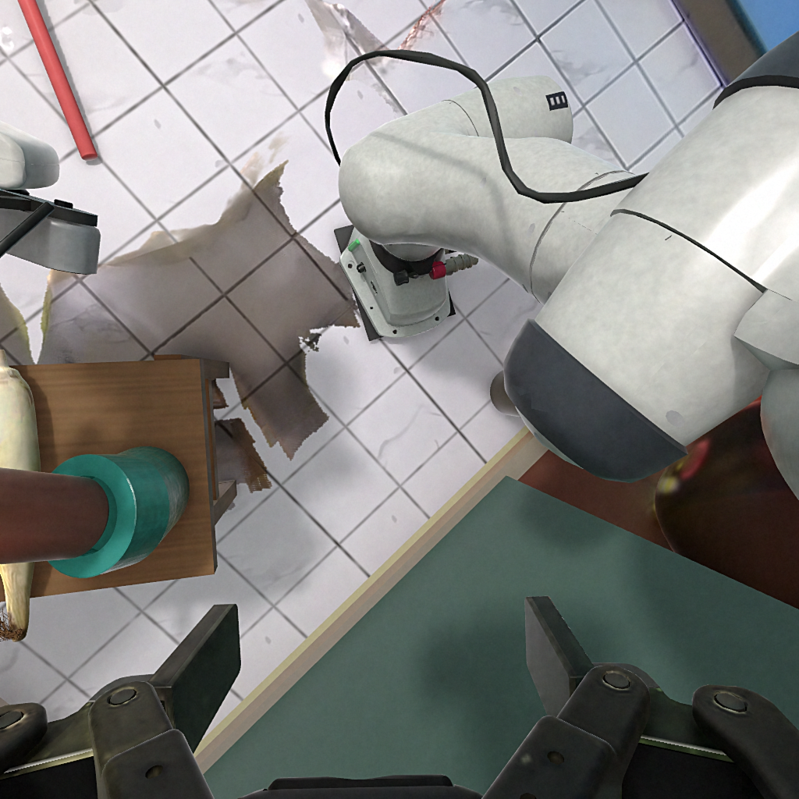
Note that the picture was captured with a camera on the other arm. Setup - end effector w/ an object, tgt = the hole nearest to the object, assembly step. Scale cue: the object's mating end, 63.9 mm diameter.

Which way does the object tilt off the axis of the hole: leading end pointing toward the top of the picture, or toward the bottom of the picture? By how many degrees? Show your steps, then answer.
Leading end at (77, 517)
30 mm back along its center line: (42, 516)
If it were straight, that would be at (42, 522)
The difference has a component of 5.7 px toward the top of the picture
At about 1.36 px/mm, that's 5.7 / 1.36 = 4.2 mm
Its rear end leans asin(4.2 / 30) = 8° that way, so its leading end points toward the bottom of the picture
=> down, 8°
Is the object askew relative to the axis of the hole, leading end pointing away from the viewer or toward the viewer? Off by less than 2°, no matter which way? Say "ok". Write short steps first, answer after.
If it were straight, the object would be seen about 46° from end-on
It's seen about 47° from end-on
Its rear end leans 47 - 46 = 1° away from the viewer, so its leading end points toward the viewer
=> ok
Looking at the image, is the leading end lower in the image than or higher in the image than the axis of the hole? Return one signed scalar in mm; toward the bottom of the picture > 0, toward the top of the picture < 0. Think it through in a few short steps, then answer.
Leading end at (77, 517), hole at (83, 515)
Gap along the axis ≈ 5.8 mm
Pushed straight in, it lands at (83, 516)
Its miss has a component of 0.8 px toward the bottom of the picture
Scale that way ≈ 1.24 px/mm
Offset = 0.8 / 1.24 = 0.6 mm
=> 0.6
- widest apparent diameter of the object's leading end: 82 px
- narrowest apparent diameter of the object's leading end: 60 px
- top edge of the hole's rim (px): (81, 475)
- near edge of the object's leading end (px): (110, 512)
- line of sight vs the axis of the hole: 45°
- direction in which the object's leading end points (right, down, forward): [0.23, 0.25, 0.94]
